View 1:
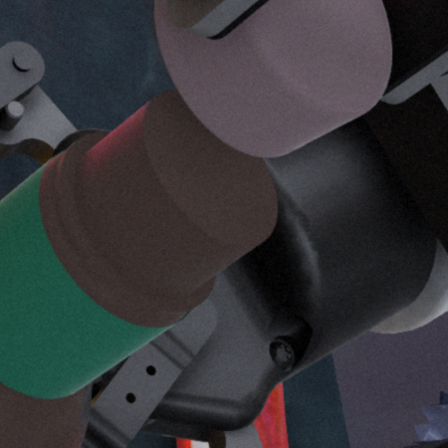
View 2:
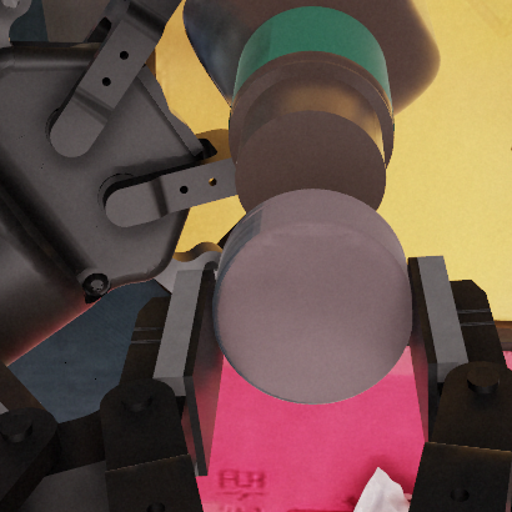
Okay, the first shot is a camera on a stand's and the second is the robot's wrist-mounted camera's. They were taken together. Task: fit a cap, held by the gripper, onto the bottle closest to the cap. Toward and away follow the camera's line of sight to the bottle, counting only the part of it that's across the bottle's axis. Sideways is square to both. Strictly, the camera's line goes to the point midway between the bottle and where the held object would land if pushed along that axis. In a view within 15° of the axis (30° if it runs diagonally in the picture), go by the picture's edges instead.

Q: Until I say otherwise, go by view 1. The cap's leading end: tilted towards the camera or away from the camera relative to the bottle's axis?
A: Away

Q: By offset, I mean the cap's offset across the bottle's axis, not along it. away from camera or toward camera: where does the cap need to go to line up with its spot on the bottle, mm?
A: toward camera, 10.9 mm

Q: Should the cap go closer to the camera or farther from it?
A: Closer

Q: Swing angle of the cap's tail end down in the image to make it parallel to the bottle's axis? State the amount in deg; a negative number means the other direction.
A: -8
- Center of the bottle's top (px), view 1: (213, 166)
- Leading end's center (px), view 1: (236, 53)
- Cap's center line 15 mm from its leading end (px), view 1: (298, 18)
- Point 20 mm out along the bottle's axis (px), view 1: (292, 106)
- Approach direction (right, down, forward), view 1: [-0.67, 0.44, 0.59]
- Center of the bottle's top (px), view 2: (310, 181)
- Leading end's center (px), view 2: (312, 278)
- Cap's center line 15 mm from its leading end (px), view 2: (312, 307)
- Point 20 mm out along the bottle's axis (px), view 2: (310, 228)
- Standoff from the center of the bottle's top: 11.2 mm
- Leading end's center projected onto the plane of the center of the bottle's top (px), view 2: (312, 251)
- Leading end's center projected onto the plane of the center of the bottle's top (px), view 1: (194, 86)

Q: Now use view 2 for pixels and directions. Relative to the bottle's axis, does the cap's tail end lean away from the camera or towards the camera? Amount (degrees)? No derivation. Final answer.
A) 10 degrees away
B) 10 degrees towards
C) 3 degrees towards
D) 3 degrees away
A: B

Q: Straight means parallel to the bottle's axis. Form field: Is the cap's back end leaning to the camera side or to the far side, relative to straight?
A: The back end leans 10° to the camera side.
